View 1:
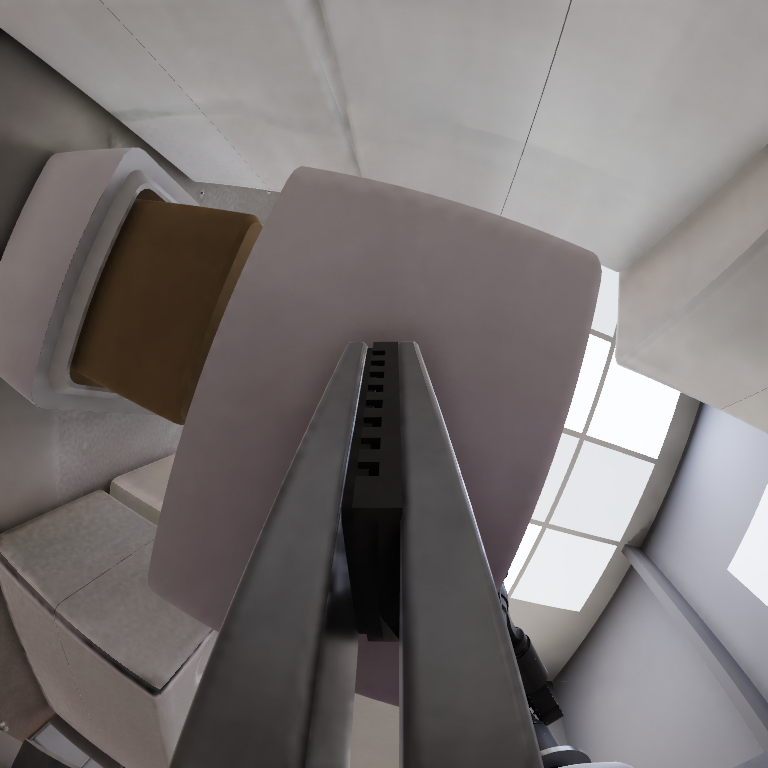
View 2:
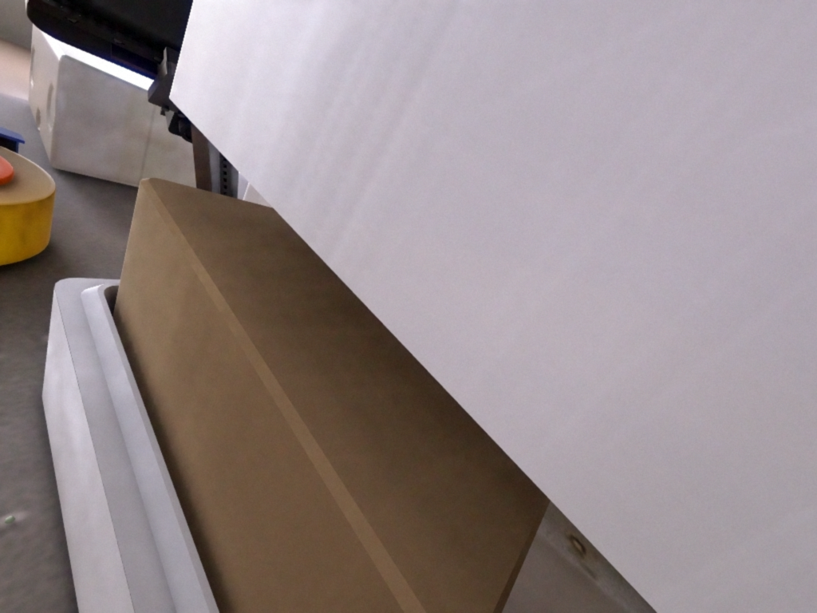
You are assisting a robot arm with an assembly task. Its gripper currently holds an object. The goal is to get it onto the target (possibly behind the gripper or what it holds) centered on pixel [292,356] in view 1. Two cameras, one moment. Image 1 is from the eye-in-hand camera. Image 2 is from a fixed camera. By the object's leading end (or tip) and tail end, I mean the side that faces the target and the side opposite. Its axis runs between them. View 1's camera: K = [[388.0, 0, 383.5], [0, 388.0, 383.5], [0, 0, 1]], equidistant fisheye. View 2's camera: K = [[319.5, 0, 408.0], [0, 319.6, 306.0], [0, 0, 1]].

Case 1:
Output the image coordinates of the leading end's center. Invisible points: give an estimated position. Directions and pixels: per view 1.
(322, 405)
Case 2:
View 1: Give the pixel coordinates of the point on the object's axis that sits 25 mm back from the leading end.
(370, 423)
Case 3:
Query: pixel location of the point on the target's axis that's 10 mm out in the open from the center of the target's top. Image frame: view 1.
(308, 361)
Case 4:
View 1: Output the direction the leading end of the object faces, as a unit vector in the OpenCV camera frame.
[-0.93, -0.34, 0.12]
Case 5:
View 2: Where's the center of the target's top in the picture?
(337, 308)
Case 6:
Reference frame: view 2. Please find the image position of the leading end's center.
(446, 276)
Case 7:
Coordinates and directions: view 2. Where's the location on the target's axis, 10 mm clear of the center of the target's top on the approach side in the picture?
(348, 286)
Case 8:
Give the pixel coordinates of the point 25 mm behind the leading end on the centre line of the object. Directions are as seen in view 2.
(487, 216)
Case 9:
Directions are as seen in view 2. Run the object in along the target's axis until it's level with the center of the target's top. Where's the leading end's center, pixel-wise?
(404, 341)
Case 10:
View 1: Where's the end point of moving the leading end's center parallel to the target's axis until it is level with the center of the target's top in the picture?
(266, 384)
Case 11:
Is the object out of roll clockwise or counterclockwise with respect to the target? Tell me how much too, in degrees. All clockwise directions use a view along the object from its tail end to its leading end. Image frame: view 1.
0°
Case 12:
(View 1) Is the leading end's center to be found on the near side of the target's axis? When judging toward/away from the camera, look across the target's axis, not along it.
Yes
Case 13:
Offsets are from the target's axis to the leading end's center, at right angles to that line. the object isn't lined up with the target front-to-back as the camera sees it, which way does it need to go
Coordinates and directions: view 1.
back, away from the camera
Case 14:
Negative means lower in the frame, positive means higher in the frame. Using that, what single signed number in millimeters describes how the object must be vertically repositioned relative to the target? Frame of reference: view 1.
+19.0 mm
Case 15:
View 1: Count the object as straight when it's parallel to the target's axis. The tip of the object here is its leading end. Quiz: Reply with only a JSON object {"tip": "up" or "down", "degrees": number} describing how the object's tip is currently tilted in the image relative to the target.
{"tip": "up", "degrees": 2}
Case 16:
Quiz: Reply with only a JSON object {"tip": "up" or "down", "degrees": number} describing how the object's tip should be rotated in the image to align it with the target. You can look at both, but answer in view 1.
{"tip": "down", "degrees": 2}
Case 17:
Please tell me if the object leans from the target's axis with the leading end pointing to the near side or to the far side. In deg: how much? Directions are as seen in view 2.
1° to the near side
